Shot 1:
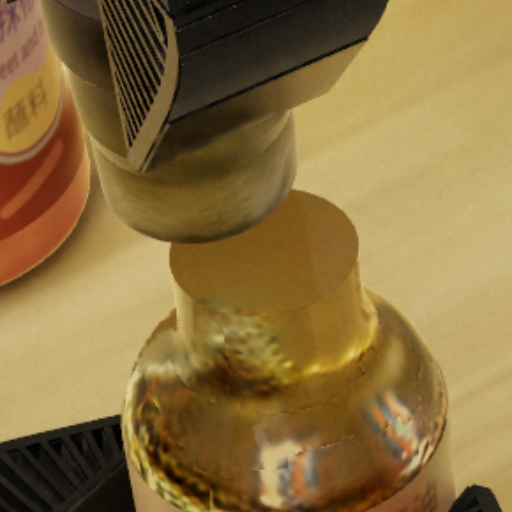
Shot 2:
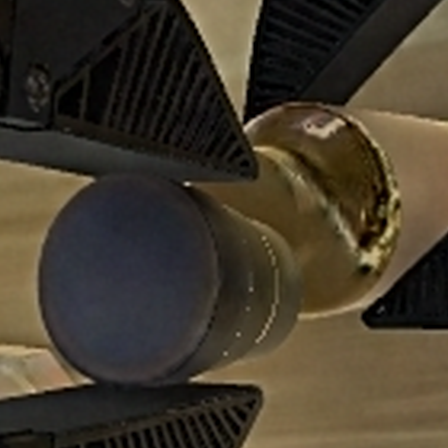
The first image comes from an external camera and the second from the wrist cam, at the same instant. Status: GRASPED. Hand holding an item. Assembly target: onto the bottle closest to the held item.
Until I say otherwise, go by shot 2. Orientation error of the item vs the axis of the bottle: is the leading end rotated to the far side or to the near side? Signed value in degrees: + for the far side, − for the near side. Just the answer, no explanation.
+4

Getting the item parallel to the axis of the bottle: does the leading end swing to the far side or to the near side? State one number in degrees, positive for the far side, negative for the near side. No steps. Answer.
-4

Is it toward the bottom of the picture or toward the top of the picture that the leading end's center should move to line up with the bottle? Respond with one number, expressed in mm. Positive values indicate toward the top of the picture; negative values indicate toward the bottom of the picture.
+14.0

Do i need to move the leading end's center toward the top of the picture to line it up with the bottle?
yes

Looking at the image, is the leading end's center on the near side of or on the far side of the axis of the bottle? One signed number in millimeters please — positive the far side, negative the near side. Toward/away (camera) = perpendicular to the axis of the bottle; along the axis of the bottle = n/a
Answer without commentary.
-0.4

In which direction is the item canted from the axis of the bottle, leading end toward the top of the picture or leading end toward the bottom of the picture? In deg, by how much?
6 deg down

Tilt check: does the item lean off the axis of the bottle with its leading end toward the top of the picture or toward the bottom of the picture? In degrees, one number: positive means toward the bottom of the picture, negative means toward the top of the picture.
+6

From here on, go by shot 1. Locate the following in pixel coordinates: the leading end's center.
(199, 168)

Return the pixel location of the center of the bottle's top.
(264, 249)

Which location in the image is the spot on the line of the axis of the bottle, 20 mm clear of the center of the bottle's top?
(248, 131)

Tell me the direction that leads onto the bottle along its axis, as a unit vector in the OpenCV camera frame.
[0.11, 0.77, 0.63]

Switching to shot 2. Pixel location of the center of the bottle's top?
(239, 214)

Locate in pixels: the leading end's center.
(238, 291)

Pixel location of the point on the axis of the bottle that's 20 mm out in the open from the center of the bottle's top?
(187, 218)

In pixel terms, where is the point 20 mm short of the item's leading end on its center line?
(192, 287)

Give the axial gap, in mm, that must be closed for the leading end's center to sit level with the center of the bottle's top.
5.0 mm

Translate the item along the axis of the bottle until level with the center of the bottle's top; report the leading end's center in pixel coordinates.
(250, 288)

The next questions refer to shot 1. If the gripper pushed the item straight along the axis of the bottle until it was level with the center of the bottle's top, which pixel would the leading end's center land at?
(204, 197)

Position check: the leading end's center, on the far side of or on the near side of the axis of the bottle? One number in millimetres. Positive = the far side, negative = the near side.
+12.2

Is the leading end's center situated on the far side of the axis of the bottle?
yes
